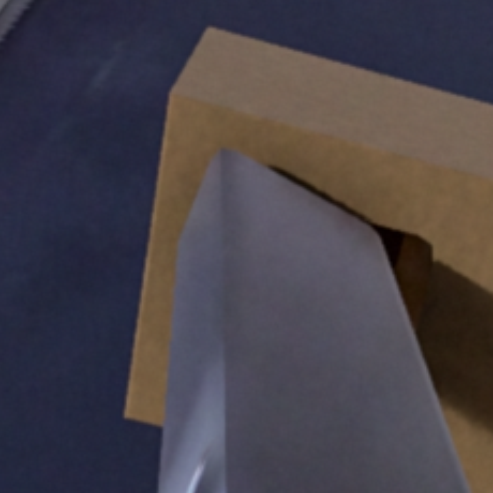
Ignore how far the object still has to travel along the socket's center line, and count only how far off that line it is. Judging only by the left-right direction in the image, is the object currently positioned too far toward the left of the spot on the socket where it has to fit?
Yes

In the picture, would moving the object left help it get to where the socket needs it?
No

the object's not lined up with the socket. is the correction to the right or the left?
to the right

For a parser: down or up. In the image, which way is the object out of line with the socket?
up

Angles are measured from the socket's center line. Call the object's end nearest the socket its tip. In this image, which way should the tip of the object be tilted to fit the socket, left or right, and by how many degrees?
Right, 4.1 degrees

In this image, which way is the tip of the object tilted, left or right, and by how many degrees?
Left, 4.1 degrees

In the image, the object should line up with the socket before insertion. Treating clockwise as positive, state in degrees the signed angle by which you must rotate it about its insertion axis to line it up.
-13.9°
